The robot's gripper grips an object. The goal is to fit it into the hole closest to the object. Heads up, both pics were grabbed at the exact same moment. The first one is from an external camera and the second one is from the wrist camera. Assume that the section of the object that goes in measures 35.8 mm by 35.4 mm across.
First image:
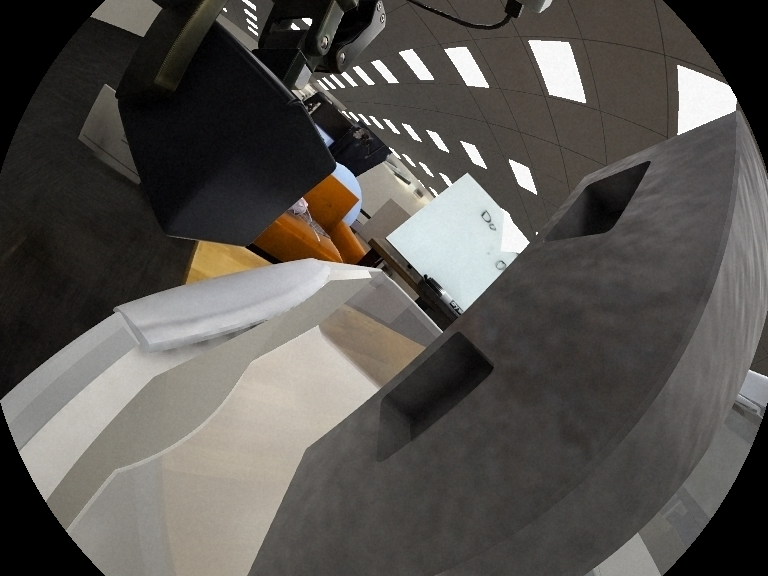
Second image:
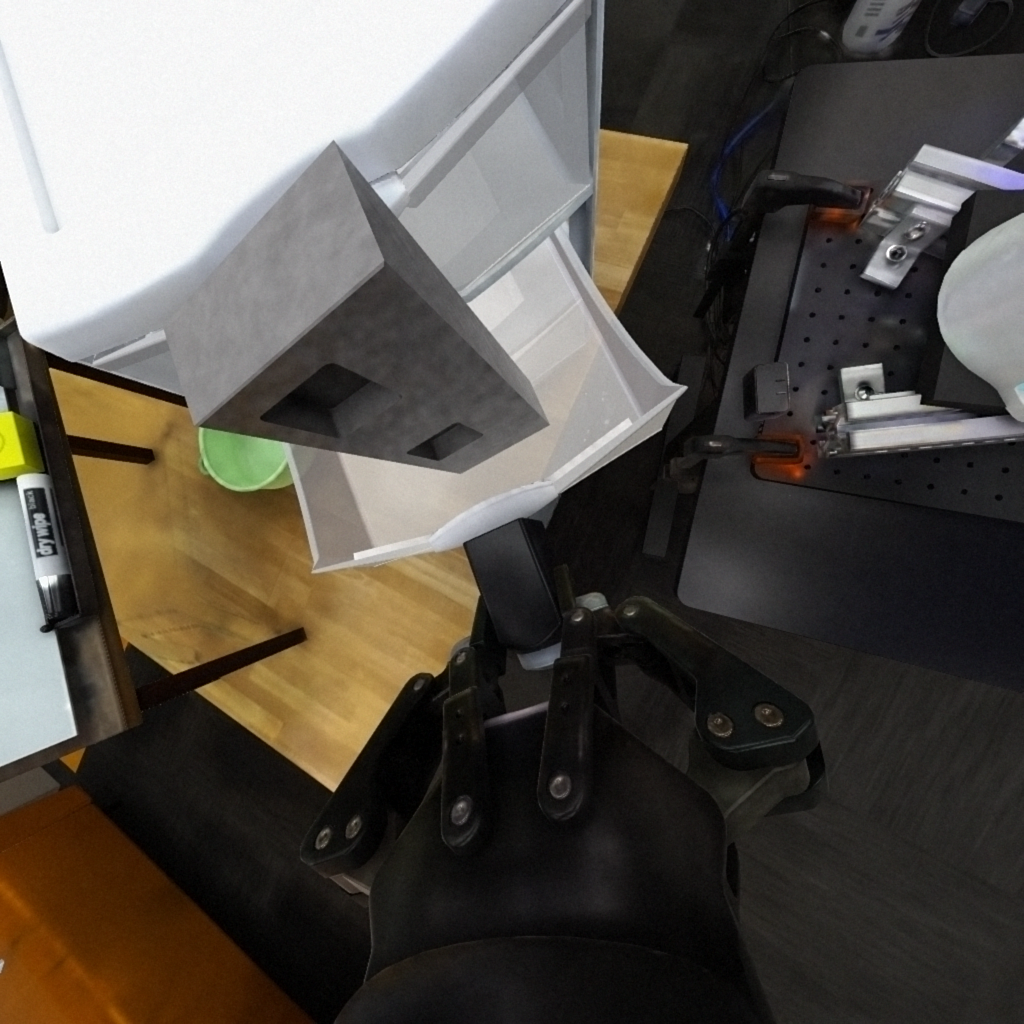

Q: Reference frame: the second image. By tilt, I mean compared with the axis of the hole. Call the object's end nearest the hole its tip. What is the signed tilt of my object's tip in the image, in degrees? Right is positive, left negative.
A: 3°
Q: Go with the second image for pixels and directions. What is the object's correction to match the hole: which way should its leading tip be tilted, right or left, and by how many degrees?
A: Left, 3 degrees
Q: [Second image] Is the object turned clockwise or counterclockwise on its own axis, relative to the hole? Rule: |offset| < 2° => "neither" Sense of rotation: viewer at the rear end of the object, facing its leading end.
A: neither
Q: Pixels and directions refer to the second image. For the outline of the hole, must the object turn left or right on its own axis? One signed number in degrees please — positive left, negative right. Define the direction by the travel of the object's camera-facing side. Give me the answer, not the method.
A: 0
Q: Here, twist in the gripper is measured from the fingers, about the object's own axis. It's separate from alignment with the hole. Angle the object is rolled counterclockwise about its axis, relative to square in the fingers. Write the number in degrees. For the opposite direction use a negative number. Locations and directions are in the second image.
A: 8
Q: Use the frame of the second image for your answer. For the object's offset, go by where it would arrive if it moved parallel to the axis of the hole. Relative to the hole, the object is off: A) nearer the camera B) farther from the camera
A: A
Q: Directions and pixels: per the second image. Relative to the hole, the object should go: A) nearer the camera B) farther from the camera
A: B
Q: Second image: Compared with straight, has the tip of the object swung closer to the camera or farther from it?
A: farther
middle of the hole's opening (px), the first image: (425, 388)
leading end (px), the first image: (263, 192)
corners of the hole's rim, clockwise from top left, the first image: (380, 399), (458, 329), (497, 367), (375, 466)
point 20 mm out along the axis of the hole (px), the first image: (374, 339)
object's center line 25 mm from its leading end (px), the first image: (220, 129)
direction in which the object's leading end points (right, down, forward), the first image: [0.62, 0.79, 0.02]
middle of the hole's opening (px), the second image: (446, 443)
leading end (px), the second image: (504, 531)
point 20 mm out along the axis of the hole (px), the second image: (459, 473)
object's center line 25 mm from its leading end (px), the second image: (520, 575)
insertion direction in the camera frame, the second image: [-0.39, -0.91, 0.12]
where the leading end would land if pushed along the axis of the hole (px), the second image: (460, 428)
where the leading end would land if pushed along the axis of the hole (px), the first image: (459, 392)
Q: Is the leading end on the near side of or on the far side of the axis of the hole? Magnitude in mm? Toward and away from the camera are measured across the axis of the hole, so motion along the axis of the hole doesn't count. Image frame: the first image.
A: 16.1 mm to the near side
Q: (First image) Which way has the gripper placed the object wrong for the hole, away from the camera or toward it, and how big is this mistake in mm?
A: Toward the camera, 16.1 mm.
